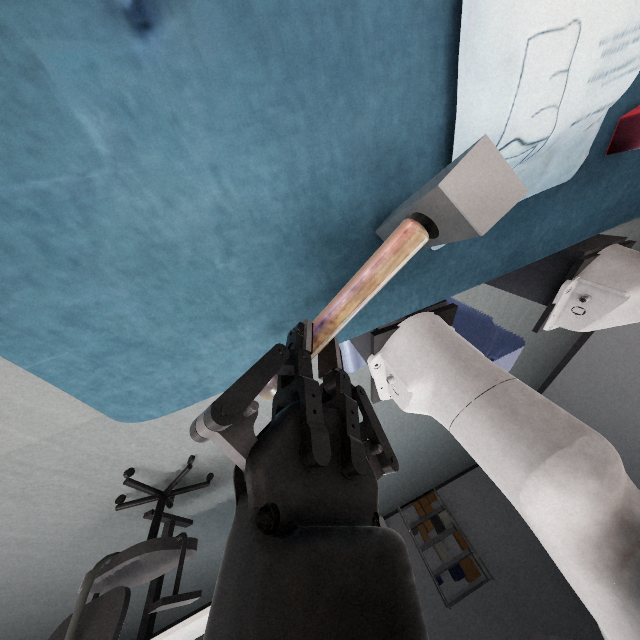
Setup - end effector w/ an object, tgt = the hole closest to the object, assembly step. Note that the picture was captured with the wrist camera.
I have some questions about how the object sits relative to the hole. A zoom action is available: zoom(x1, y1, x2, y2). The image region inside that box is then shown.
zoom(320, 180, 460, 320)
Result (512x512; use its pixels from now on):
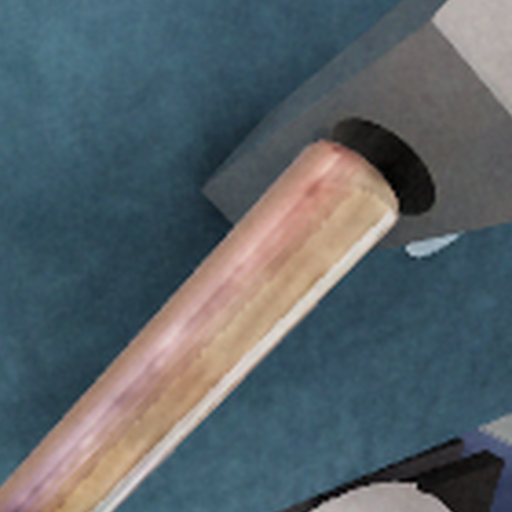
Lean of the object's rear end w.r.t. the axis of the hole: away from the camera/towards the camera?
Away
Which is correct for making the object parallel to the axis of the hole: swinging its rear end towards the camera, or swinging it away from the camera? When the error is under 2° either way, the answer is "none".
Towards
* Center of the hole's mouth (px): x=380, y=168
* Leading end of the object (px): x=356, y=178
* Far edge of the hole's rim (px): x=359, y=190
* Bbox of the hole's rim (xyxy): [330, 118, 435, 215]
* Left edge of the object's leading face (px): x=314, y=140
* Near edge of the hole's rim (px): x=406, y=142
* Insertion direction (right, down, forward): [0.67, -0.71, -0.19]
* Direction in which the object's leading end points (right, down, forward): [0.65, -0.71, -0.28]
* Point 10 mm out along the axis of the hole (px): x=343, y=207
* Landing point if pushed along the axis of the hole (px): x=374, y=159
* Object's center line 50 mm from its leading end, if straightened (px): x=181, y=361
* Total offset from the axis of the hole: 2.4 mm
